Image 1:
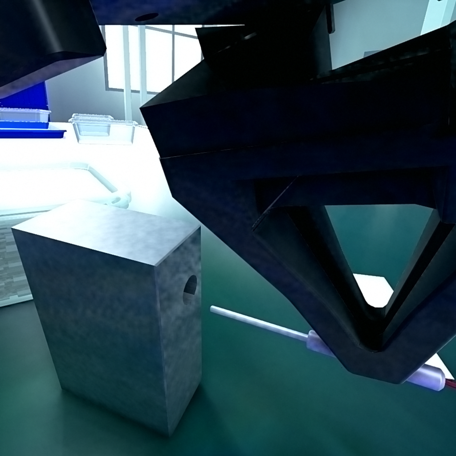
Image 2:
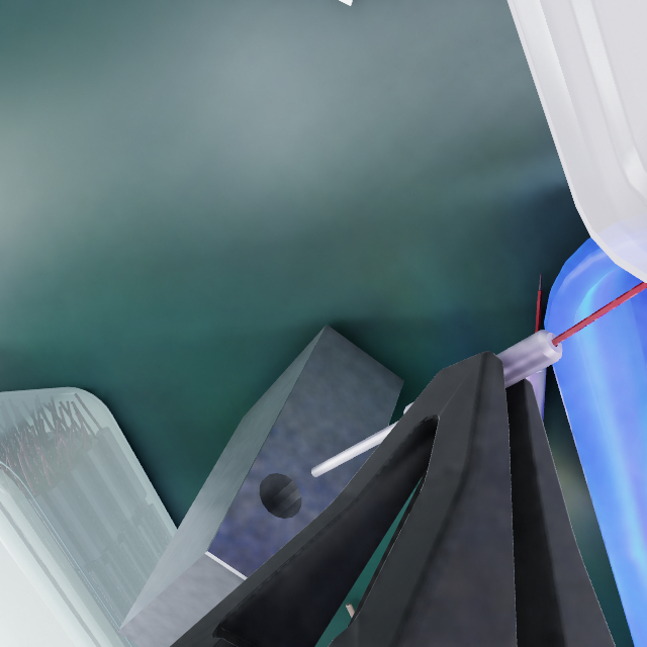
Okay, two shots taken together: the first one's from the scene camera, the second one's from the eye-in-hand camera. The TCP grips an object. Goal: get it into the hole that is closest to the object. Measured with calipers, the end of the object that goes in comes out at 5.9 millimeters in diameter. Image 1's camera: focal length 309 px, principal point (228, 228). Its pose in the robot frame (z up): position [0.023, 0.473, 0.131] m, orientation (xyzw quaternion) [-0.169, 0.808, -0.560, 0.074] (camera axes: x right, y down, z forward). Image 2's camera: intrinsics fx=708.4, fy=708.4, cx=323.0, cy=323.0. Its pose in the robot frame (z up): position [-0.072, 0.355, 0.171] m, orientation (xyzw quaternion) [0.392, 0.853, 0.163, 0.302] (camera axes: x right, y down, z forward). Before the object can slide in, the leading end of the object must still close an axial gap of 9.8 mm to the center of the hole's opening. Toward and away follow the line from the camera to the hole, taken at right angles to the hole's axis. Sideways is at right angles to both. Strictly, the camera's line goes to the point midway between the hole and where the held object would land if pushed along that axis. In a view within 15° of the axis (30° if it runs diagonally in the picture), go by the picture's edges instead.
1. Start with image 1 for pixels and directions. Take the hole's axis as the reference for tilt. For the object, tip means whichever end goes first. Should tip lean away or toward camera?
toward
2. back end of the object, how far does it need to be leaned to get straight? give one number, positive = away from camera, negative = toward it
+8°
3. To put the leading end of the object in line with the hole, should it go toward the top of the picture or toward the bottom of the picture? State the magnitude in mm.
Up, 4 mm
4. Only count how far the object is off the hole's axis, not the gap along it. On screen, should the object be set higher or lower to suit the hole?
higher
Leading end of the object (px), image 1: (210, 308)
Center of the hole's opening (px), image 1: (190, 289)
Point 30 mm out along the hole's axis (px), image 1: (265, 311)
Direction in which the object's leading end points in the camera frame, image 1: [-0.89, -0.16, 0.44]
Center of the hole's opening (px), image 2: (280, 495)
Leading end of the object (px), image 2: (314, 472)
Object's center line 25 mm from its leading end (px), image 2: (379, 437)
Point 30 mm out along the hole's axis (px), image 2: (345, 438)
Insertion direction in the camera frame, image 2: [-0.51, 0.57, 0.64]
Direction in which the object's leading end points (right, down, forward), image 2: [-0.57, 0.45, 0.69]
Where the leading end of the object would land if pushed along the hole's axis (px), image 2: (294, 490)
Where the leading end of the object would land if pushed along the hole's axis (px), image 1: (187, 301)
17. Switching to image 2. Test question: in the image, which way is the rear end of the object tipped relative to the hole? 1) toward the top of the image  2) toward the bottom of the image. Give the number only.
2
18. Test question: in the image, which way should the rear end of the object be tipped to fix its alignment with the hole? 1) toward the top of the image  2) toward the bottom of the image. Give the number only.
1
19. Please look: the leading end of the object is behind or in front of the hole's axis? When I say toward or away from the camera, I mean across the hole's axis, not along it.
Behind
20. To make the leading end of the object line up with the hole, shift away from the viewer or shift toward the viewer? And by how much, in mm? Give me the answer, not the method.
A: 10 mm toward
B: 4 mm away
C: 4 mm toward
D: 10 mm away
C
